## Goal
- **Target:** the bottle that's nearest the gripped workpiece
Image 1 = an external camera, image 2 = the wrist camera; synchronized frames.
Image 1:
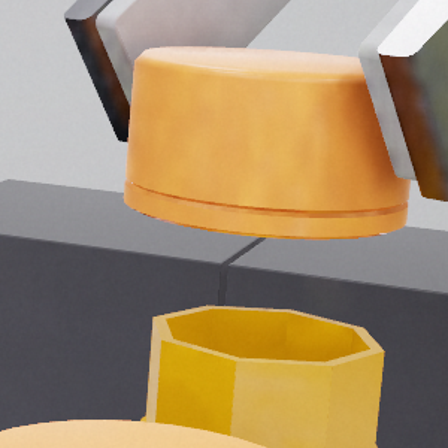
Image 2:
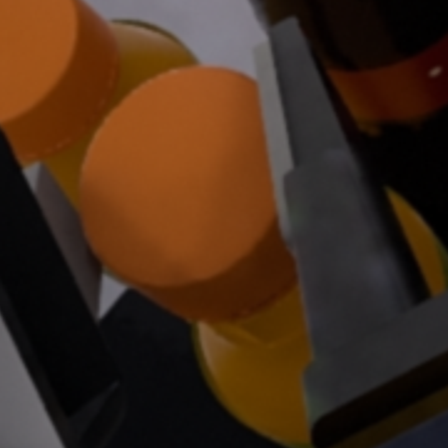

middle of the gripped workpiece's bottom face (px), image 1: [263, 212]
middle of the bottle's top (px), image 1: [265, 333]
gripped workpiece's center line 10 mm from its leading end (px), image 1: [270, 126]
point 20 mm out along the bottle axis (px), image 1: [280, 161]
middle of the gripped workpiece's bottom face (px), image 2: [228, 210]
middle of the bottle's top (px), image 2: [240, 237]
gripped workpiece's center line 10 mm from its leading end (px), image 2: [202, 188]
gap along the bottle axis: 13.6 mm
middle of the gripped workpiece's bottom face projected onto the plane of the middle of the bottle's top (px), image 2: [259, 237]
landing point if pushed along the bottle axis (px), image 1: [253, 326]
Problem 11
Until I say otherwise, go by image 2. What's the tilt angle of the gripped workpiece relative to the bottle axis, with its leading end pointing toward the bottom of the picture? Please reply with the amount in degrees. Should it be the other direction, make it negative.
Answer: 0
